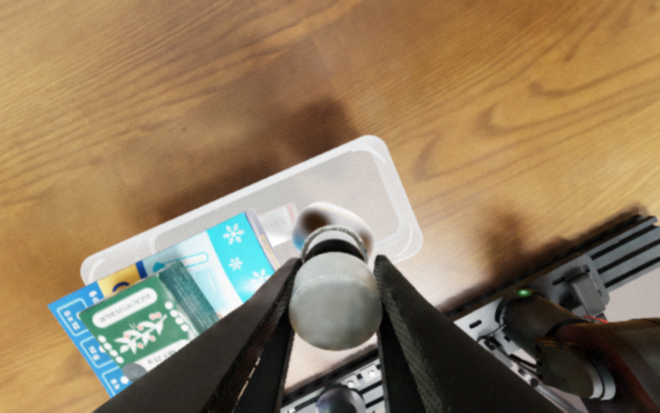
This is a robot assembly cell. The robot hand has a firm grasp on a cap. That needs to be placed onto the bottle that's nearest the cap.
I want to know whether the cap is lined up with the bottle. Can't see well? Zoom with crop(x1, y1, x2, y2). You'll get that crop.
crop(250, 210, 420, 380)
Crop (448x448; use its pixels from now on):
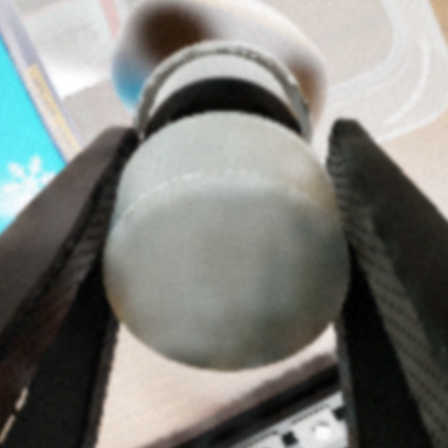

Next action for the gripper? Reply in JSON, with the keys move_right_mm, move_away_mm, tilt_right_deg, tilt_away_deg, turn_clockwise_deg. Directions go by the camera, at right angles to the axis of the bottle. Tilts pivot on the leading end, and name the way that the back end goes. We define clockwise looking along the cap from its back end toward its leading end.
{"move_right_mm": -0.1, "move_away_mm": -5.5, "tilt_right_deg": 1, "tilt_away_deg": -13, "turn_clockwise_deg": 0}

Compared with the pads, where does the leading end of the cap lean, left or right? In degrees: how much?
left, 1°

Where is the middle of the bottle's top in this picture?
(223, 159)

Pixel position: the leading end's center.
(225, 208)

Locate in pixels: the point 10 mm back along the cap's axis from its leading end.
(225, 258)

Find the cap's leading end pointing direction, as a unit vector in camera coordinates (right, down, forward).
[0.02, -0.31, 0.95]

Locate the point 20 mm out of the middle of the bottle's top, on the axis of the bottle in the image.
(225, 220)

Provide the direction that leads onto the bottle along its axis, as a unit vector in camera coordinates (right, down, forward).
[0.01, -0.08, 1.00]

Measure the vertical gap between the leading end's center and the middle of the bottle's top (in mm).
4.1 mm

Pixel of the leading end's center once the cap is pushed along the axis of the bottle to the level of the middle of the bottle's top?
(225, 196)

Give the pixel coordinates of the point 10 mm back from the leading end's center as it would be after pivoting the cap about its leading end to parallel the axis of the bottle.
(227, 242)
